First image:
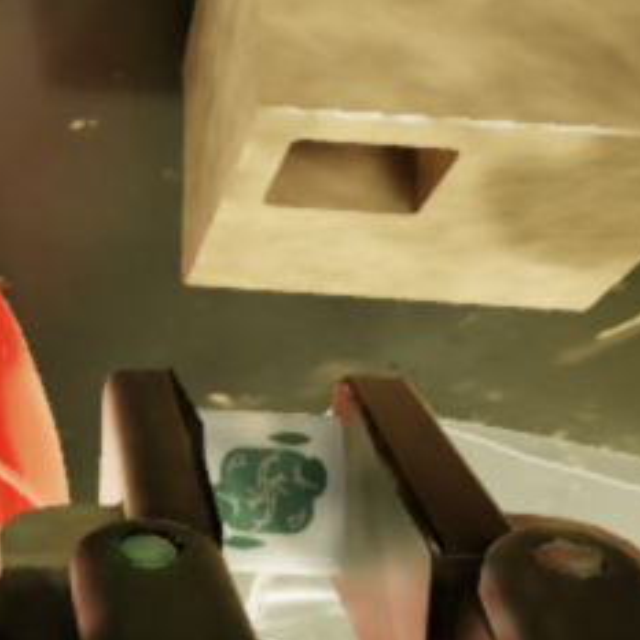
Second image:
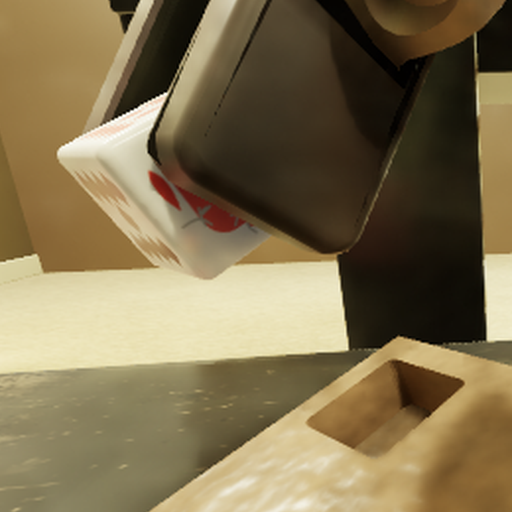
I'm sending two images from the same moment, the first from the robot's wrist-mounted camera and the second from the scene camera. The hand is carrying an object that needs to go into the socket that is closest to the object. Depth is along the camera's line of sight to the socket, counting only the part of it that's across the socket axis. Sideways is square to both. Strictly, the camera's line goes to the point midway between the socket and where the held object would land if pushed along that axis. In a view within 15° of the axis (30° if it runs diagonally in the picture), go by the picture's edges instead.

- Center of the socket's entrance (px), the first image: (357, 178)
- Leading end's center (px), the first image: (251, 418)
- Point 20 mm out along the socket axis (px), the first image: (362, 354)
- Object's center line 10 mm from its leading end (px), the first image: (250, 514)
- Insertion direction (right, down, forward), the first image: [0.07, -0.93, 0.37]
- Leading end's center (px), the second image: (234, 238)
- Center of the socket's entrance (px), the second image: (385, 402)
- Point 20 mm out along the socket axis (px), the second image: (331, 276)
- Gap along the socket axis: 26.3 mm
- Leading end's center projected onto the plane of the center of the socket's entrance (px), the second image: (318, 402)
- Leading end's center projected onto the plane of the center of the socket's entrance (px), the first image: (250, 189)
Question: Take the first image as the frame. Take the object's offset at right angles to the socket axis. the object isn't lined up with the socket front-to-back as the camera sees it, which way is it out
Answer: back, away from the camera
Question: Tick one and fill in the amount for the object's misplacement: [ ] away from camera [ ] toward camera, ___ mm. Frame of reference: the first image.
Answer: Away from camera, 2.1 mm
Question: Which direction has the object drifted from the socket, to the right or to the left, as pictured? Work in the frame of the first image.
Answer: It has drifted to the left.
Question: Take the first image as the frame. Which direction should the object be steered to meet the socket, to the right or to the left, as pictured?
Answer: It should be steered to the right.
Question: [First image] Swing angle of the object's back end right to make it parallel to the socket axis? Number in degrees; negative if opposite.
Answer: 1
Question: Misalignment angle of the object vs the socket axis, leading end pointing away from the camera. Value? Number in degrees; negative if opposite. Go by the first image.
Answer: -11
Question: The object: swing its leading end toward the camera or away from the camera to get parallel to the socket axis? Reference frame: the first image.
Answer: Away
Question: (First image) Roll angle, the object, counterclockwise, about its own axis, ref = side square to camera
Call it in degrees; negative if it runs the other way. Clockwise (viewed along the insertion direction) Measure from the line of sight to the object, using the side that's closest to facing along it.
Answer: -11
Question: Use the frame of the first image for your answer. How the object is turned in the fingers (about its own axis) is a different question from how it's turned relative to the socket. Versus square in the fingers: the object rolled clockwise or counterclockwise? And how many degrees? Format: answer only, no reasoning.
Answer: 0°
